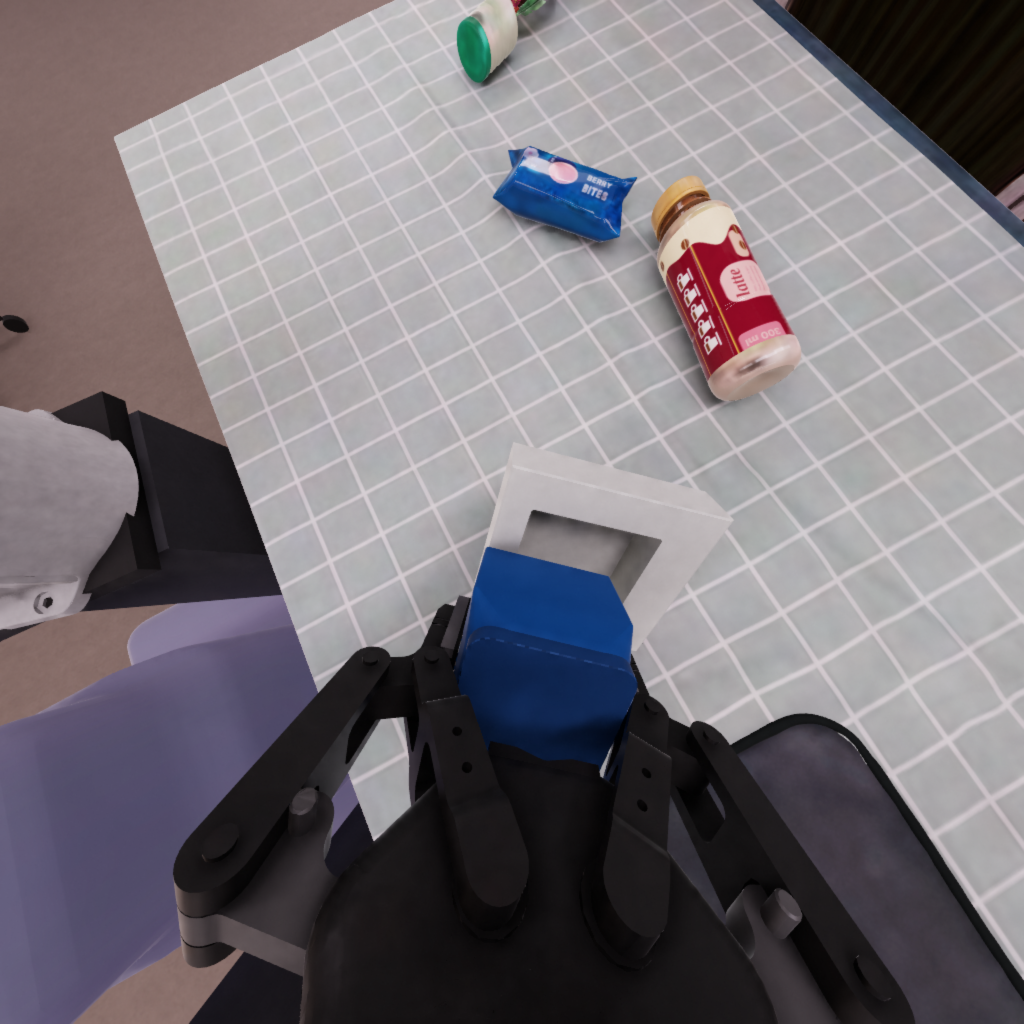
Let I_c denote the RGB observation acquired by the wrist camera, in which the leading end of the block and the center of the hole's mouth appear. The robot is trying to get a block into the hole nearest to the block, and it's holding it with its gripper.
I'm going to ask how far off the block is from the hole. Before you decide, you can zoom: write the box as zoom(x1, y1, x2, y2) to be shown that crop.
zoom(330, 380, 780, 830)
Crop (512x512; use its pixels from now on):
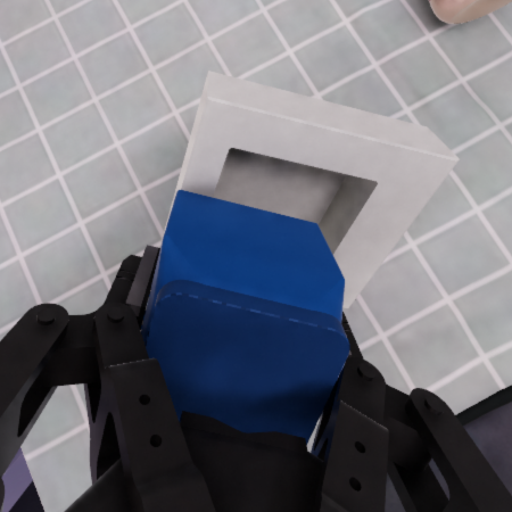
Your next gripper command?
Swing the block's tail end 15° to the far side, pivoting on its leading end. Move the block 24 mm right and 13 mm to the near side. Then push it straight in.
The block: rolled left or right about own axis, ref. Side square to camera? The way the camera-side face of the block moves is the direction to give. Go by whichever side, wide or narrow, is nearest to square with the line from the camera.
right
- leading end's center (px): x=229, y=266
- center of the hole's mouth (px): x=278, y=222
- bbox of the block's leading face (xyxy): [148, 188, 319, 336]
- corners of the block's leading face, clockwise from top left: x=177, y=188, x=319, y=223, x=276, y=336, x=148, y=306
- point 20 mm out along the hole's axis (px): x=285, y=256
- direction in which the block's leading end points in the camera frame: [0.04, -0.30, 0.95]
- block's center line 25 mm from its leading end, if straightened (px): x=232, y=317
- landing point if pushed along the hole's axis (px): x=229, y=248
